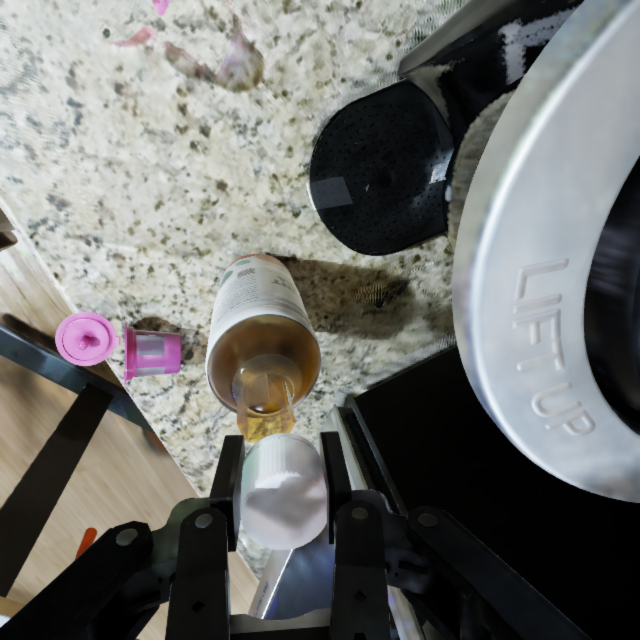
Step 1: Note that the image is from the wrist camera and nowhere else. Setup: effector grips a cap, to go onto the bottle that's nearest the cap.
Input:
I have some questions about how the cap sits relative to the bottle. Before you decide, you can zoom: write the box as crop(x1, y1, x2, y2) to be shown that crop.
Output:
crop(220, 350, 410, 540)
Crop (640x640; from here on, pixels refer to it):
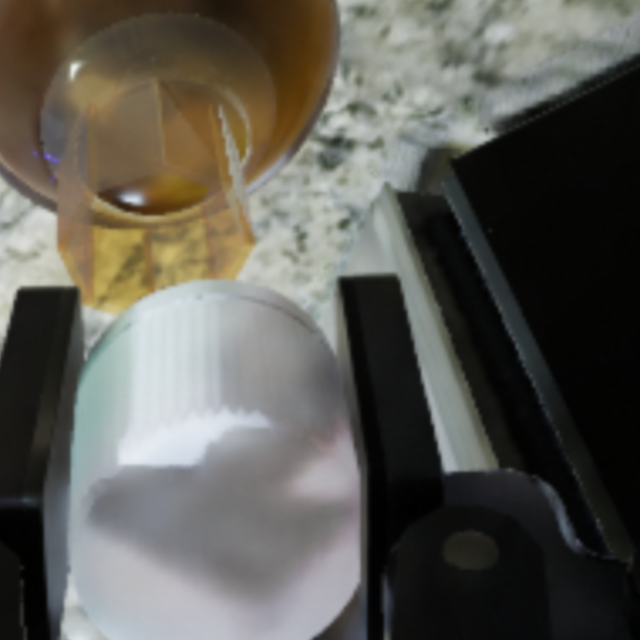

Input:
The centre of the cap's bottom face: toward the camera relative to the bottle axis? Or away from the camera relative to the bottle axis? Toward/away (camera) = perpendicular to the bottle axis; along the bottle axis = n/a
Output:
away

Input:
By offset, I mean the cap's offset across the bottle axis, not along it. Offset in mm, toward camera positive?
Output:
-2.8 mm

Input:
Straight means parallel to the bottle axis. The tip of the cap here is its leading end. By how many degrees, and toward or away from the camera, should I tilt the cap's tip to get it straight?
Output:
7 degrees, toward the camera.

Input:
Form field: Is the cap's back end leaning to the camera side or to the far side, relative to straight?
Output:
The back end leans 7° to the camera side.
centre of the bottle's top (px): (157, 246)
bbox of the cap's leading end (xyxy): [74, 278, 339, 513]
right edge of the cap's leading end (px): (341, 378)
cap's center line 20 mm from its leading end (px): (222, 519)
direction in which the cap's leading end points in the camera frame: [-0.16, -0.26, 0.95]
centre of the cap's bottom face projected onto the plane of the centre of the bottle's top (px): (191, 259)
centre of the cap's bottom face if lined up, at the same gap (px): (170, 385)
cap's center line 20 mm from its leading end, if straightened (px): (227, 537)
